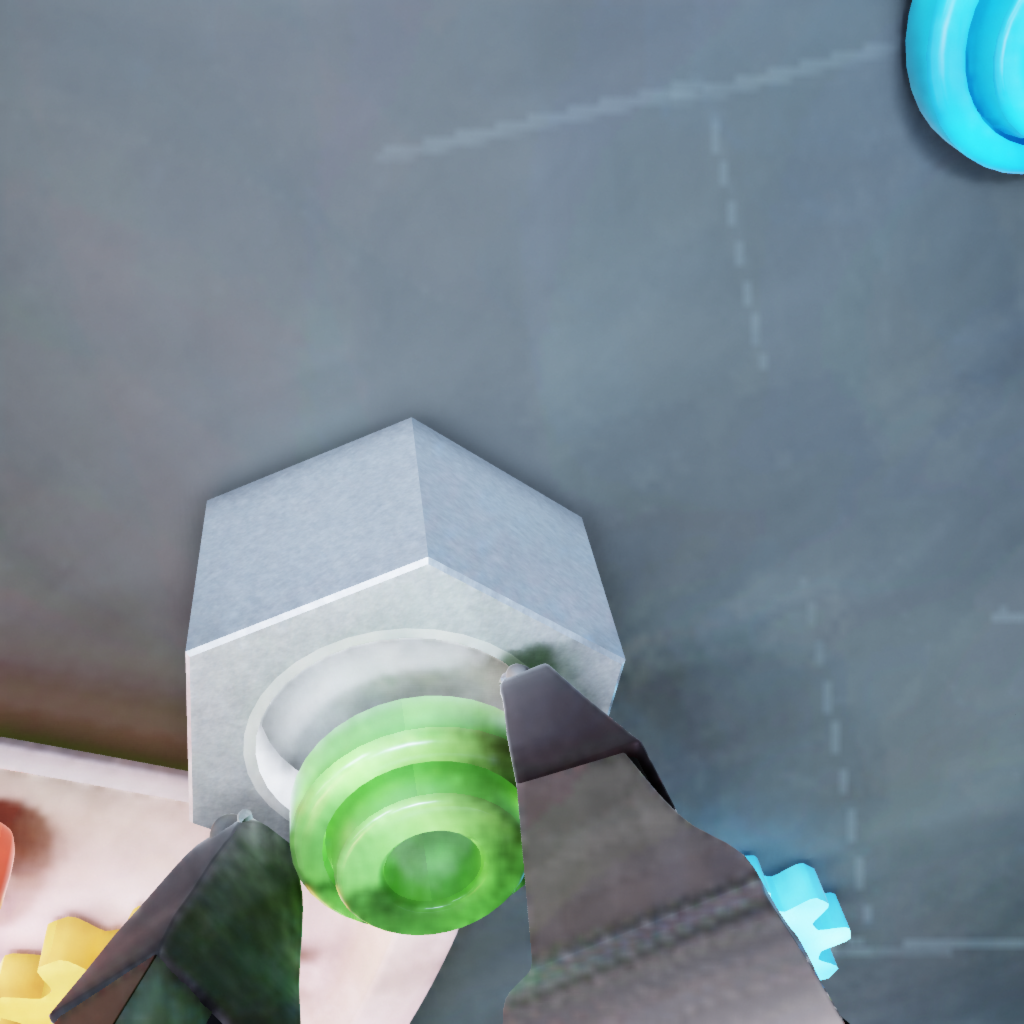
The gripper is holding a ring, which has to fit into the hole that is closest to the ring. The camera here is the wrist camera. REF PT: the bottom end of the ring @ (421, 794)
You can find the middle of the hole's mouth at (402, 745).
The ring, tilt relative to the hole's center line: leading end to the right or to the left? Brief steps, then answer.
Leading end at (421, 794)
10 mm back along its center line: (430, 852)
If it were straight, that would be at (427, 858)
The difference has a component of 3.4 px to the right
At about 8.11 px/mm, that's 3.4 / 8.11 = 0.4 mm
Its back end leans asin(0.4 / 10) = 2° that way, so its leading end points to the left
Answer: left

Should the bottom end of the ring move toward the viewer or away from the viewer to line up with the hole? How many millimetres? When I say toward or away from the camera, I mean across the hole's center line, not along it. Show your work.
Leading end at (421, 794), hole at (402, 745)
Gap along the axis ≈ 5.1 mm
Pushed straight in, it lands at (418, 764)
Its miss has a component of 20.0 px away from the viewer
Scale that way ≈ 4.99 px/mm
Offset = 20.0 / 4.99 = 4.0 mm
Answer: 4.0 mm toward

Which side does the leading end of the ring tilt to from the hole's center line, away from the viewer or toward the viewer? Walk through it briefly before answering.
If it were straight, the ring would be seen about 51° from end-on
It's seen about 45° from end-on
Its back end leans 51 - 45 = 6° toward the viewer, so its leading end points away from the viewer
Answer: away

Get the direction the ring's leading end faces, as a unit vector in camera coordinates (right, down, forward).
[-0.18, -0.50, 0.85]

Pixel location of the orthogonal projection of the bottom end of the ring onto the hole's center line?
(404, 776)
